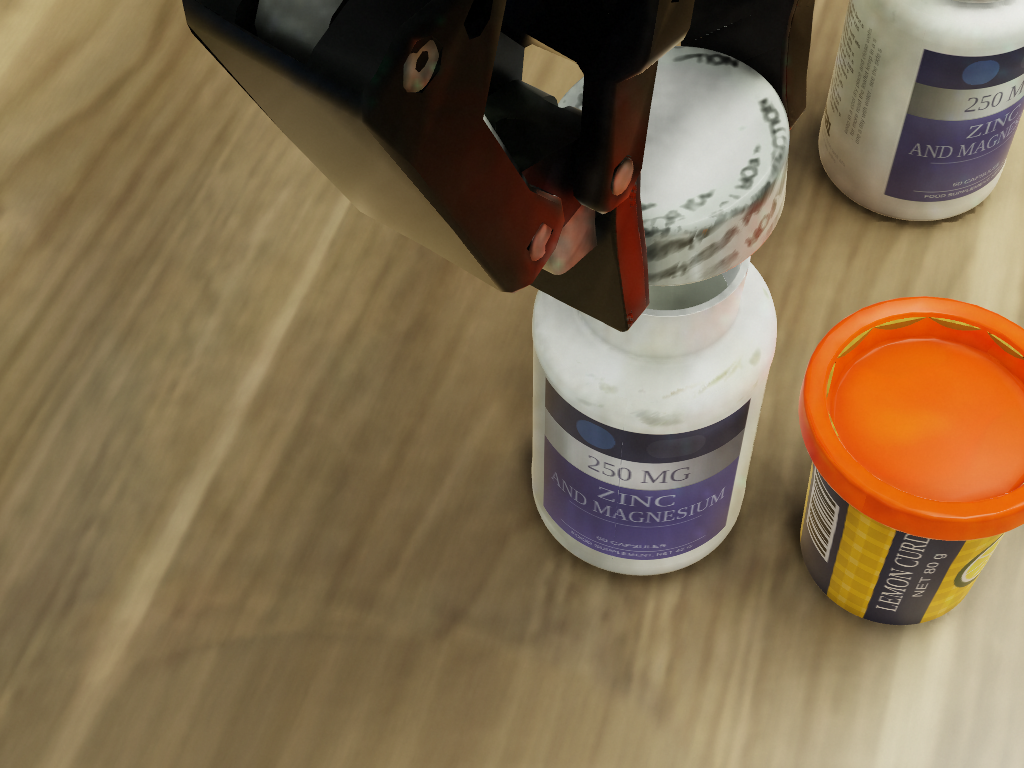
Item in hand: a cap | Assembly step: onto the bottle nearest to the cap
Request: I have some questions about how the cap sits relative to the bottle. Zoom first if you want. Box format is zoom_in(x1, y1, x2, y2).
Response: zoom_in(480, 0, 820, 340)
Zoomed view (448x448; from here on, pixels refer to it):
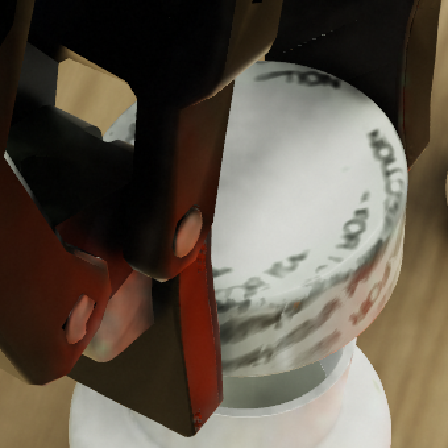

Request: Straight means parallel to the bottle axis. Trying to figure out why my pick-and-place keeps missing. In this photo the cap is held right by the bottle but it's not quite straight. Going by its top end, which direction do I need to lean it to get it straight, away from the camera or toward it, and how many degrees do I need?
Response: Away from the camera, 3°

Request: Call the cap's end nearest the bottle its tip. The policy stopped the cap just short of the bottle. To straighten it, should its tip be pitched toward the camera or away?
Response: Its tip should be pitched toward the camera.

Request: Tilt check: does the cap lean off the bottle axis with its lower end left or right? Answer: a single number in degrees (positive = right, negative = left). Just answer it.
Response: +7

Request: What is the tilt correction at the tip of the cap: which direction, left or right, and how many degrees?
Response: Left, 7°

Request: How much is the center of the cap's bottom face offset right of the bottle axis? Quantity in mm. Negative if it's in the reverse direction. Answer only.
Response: +0.3
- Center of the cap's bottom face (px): (249, 263)
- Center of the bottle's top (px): (240, 324)
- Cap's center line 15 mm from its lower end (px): (242, 185)
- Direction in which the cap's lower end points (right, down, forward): [0.14, 0.54, 0.83]
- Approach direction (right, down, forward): [0.01, 0.57, 0.82]
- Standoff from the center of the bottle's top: 12.3 mm
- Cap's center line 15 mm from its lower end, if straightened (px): (258, 181)
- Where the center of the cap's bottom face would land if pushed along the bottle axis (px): (242, 324)
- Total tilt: 8 deg
